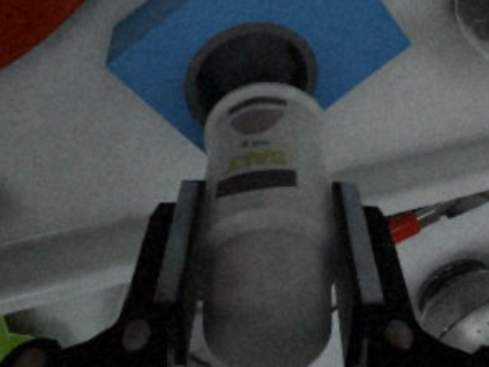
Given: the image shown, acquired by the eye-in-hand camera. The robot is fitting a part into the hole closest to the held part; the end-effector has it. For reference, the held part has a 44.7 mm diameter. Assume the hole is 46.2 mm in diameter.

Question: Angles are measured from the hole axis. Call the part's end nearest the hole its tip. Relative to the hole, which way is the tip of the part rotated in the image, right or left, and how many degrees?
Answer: Right, 11 degrees

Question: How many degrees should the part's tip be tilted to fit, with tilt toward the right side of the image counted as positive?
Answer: -11°

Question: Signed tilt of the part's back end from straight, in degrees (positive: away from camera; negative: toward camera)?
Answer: -3°

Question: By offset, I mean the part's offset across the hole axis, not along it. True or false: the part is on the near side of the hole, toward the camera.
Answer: False
